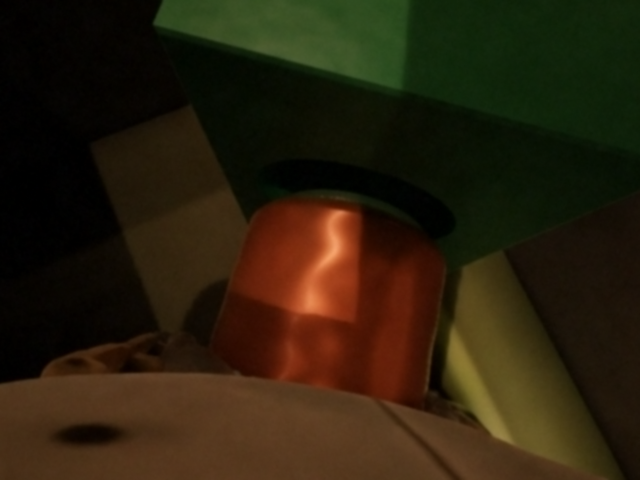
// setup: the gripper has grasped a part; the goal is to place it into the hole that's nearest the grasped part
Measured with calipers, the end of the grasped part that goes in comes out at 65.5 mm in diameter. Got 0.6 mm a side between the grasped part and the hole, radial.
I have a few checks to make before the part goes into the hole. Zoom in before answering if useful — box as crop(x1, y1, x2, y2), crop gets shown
crop(140, 100, 490, 450)
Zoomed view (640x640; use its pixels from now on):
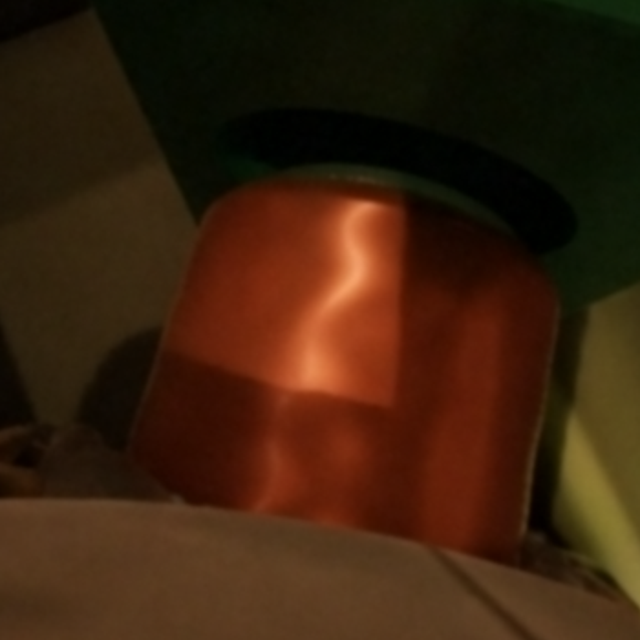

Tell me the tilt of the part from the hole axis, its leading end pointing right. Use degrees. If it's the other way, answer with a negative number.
-1

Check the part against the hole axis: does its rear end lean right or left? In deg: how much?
Right, 1°

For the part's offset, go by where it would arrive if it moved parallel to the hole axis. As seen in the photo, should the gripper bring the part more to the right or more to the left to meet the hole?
It should bring it more to the left.

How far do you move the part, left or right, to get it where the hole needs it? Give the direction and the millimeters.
1 mm left

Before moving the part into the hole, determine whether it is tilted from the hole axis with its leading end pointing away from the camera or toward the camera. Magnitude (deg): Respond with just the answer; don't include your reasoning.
Away, 5°

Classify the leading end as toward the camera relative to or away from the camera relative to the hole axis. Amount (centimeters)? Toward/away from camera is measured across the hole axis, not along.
Away, 0.3 cm

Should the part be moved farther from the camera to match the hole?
No

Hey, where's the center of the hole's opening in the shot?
(389, 197)

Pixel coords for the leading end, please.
(386, 224)

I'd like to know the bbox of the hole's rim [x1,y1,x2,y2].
[214, 108, 577, 259]

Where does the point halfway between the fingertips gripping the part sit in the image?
(294, 523)

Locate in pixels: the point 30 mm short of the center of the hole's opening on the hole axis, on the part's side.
(348, 355)

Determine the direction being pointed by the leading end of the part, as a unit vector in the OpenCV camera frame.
[0.25, -0.92, 0.31]

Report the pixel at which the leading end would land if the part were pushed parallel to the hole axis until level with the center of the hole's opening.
(392, 203)
